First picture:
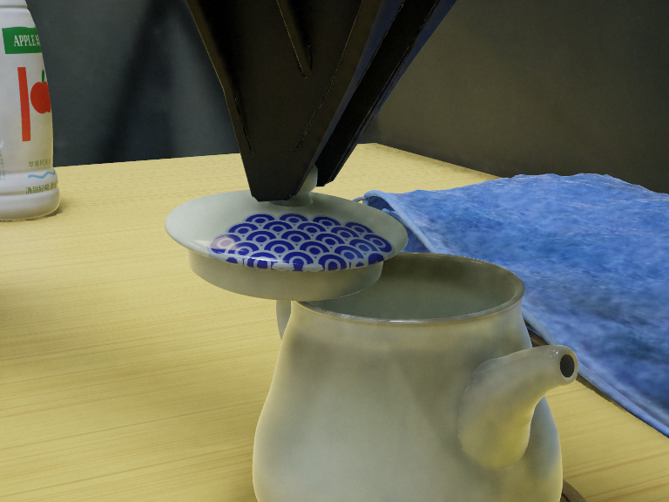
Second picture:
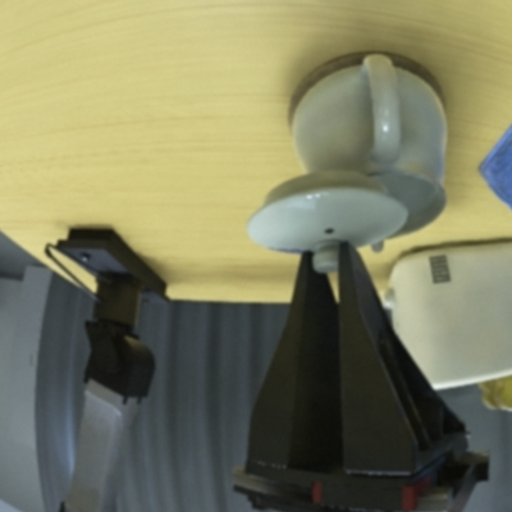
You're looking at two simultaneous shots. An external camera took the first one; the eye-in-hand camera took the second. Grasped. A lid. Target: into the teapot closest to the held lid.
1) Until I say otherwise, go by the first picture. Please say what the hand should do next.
Swing the lid's back end 6° left and 4° away from the camera, pivoting on its leading end. Shift the lid 31.7 mm right and 2.2 mm toward the camera. Then push it straight in.
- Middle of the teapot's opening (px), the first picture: (404, 281)
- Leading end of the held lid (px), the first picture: (285, 265)
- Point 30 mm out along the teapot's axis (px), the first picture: (404, 169)
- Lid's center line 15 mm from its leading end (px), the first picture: (288, 211)
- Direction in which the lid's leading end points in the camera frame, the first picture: [-0.08, 0.94, 0.32]
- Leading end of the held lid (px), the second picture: (325, 202)
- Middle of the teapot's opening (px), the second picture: (382, 212)
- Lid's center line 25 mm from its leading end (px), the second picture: (331, 261)
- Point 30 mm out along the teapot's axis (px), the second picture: (390, 272)
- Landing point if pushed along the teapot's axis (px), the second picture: (324, 193)
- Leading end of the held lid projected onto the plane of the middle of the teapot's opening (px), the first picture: (285, 281)
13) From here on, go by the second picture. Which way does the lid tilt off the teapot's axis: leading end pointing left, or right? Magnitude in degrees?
Left, 2°
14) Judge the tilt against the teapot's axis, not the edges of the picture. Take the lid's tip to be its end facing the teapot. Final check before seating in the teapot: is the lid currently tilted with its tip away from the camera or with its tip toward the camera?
It is tilted with its tip 7° toward the camera.
